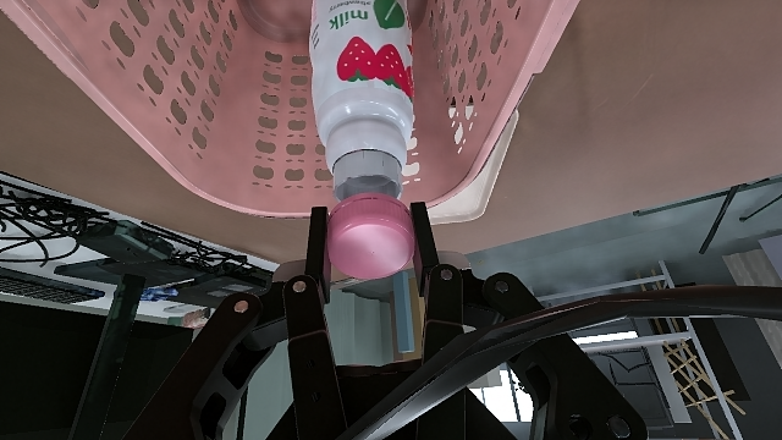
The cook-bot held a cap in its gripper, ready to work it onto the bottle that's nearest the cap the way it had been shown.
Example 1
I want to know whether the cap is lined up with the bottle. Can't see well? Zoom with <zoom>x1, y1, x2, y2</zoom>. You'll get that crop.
<zoom>310, 150, 440, 280</zoom>
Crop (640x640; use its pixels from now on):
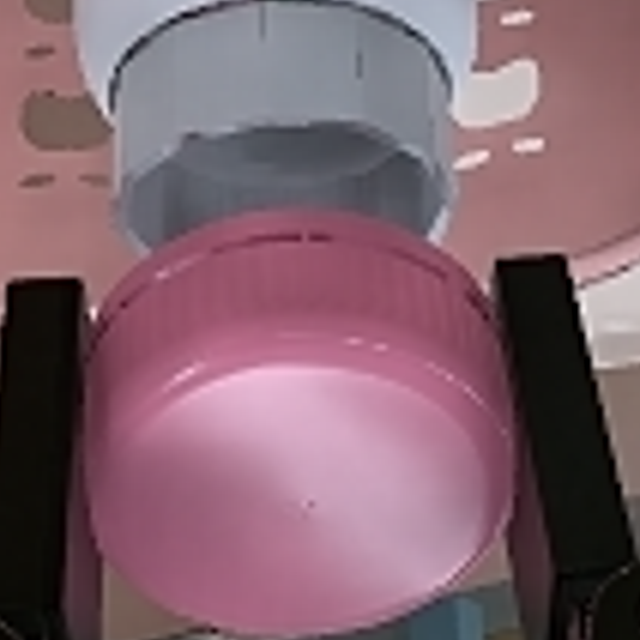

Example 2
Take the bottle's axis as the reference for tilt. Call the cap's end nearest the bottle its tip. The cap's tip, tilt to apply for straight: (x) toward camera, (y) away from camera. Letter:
x

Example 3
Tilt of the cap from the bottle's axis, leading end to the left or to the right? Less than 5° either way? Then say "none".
none

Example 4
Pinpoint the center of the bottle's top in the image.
(286, 215)

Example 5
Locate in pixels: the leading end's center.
(296, 379)

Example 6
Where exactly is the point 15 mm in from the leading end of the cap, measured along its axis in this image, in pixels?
(303, 493)

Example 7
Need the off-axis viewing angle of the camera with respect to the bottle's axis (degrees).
59.2°

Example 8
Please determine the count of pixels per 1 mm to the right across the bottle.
10.0

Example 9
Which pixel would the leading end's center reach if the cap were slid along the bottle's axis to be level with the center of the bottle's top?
(288, 214)

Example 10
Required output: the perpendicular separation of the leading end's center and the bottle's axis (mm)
0.3 mm
